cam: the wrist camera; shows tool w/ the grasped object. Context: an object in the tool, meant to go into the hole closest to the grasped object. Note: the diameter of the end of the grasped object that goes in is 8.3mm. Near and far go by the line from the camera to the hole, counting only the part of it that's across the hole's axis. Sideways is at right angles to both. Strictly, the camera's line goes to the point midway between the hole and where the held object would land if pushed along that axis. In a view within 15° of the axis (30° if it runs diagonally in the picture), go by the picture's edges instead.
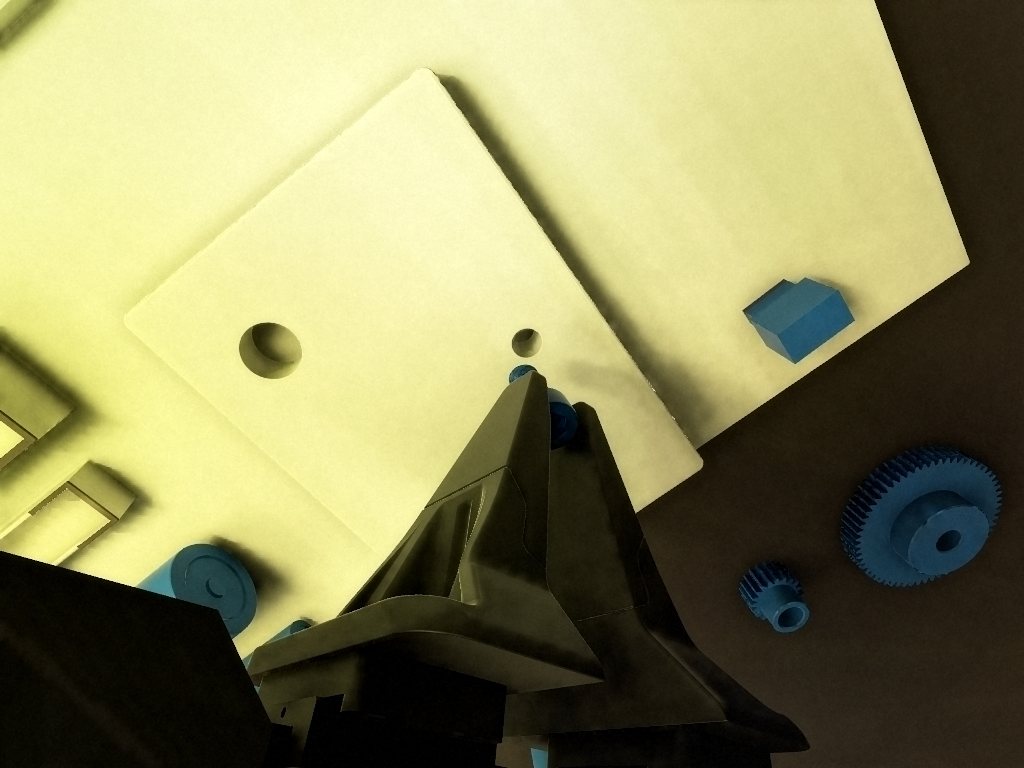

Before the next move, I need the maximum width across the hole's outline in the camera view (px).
30 px
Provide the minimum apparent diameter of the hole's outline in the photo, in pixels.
28 px
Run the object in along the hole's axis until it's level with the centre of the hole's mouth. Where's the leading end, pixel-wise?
x=514, y=355
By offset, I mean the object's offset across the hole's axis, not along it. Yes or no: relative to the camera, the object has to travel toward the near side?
Yes
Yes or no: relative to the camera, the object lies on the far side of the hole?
Yes
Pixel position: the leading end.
x=523, y=377
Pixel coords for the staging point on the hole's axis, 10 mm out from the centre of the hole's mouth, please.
x=532, y=354
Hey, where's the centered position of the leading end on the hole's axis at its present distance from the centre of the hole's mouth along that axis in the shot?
x=537, y=364
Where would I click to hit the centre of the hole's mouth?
x=527, y=343
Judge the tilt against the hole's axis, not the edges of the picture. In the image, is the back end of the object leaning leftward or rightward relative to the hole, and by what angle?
Rightward, 3.7°
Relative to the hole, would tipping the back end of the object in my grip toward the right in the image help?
No
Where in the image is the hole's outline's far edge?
x=532, y=356
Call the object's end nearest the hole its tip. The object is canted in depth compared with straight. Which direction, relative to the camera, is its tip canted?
Toward the camera
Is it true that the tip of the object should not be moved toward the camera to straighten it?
Yes
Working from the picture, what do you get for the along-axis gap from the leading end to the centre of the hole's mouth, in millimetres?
17.7 mm
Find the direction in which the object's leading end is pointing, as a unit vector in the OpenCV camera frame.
[-0.22, -0.41, 0.88]
